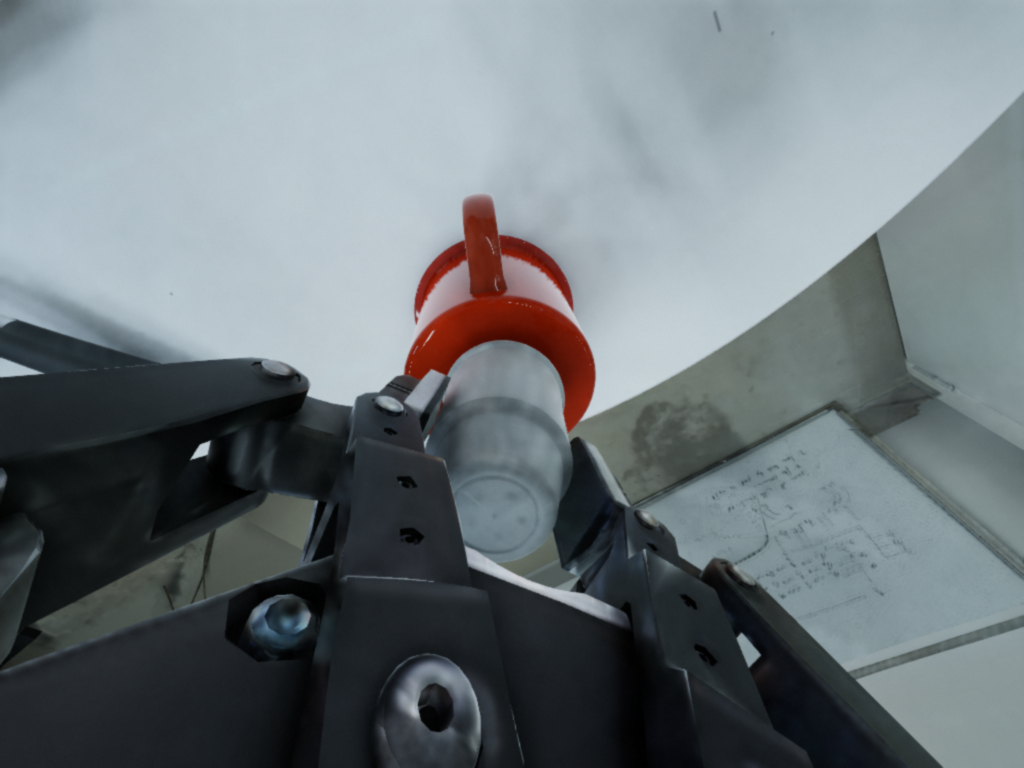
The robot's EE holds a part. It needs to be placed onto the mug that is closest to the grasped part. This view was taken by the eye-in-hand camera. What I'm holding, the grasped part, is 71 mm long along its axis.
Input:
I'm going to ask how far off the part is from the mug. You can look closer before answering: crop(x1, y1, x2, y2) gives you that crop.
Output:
crop(230, 110, 830, 710)
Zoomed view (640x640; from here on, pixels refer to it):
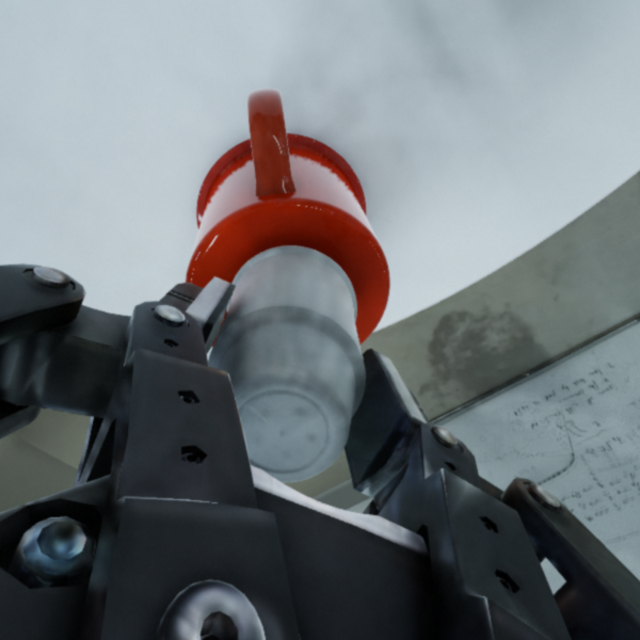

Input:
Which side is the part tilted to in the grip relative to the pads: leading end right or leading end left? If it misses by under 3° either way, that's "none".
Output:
none

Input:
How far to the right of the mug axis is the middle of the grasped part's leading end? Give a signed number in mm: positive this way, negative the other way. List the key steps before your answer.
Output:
Leading end at [292, 307], mug at [288, 300]
Gap along the axis ≈ 11.0 mm
Pushed straight on, it lands at [291, 290]
Its miss has a component of 3.4 px right
Scale that way ≈ 2.63 px/mm
Offset = 3.4 / 2.63 = 1.3 mm
Answer: 1.3

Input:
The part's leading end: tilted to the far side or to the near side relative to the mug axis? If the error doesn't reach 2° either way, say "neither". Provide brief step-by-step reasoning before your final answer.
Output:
Leading end at [292, 307]
50 mm back along its center line: [285, 378]
If it were straight, that would be at [300, 417]
The difference has a component of 34.8 px to the near side
At about 2.83 px/mm, that's 34.8 / 2.83 = 12.3 mm
Its back end leans asin(12.3 / 50) = 14° that way, so its leading end points to the far side
Answer: far side

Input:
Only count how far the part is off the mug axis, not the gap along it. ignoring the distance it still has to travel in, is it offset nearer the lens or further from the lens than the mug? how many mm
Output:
nearer the lens, 4.2 mm

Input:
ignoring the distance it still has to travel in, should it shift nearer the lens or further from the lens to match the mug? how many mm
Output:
further from the lens, 4.2 mm

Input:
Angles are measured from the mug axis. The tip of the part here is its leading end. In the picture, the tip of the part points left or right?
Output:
right

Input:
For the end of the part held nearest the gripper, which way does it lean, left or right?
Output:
left

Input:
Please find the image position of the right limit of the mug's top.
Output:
[388, 293]

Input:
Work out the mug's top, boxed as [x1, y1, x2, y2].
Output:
[186, 205, 387, 374]

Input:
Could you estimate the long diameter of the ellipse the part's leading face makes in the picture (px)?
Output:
128 px

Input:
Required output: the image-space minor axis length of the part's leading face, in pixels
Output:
119 px

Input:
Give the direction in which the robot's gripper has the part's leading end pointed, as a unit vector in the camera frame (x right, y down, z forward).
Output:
[0.02, -0.31, 0.95]

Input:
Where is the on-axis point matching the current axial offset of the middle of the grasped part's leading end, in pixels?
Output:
[289, 317]
